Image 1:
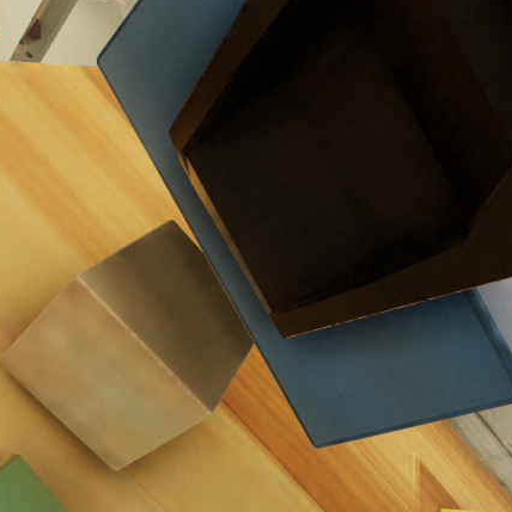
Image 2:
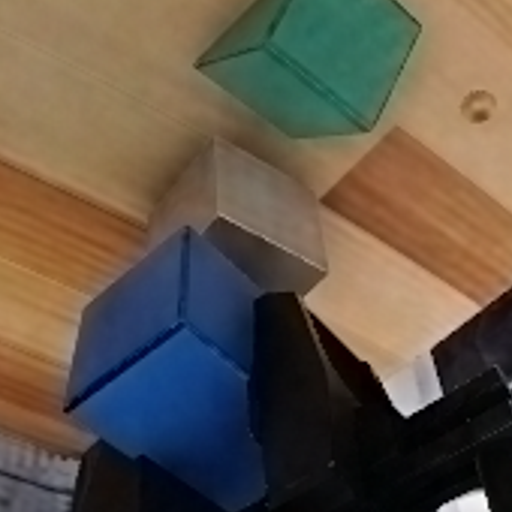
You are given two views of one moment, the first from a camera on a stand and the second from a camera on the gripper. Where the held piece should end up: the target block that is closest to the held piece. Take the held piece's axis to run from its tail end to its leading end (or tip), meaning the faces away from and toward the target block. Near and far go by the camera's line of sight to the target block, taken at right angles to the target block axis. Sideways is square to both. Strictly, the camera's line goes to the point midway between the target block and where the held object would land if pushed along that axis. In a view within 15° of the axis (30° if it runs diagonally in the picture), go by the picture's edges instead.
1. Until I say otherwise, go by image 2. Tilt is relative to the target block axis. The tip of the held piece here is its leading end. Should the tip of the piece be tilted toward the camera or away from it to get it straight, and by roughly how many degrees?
Toward the camera, 8°

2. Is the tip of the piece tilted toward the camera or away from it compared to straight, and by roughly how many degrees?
Away from the camera, 8°

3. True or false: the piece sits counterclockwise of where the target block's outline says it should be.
False.

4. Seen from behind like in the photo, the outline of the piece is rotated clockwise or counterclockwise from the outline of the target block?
clockwise

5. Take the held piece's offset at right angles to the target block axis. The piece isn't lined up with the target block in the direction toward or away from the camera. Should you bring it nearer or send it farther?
Nearer

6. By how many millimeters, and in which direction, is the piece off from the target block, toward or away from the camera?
1.6 mm away from the camera
